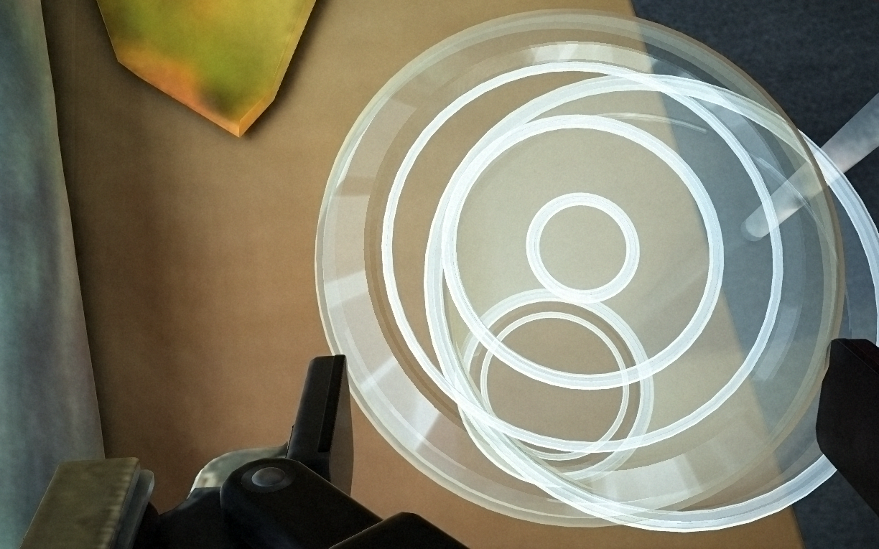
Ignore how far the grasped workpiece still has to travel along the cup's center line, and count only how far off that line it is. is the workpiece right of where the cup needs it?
no
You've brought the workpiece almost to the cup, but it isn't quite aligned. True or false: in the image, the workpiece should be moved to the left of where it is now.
False
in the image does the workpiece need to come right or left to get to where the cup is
right
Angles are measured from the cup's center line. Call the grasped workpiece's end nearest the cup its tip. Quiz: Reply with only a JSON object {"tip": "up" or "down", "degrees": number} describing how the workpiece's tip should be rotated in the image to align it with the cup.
{"tip": "down", "degrees": 4}
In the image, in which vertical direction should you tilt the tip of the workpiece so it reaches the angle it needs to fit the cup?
Down
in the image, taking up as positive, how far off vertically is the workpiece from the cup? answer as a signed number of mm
+2.8 mm
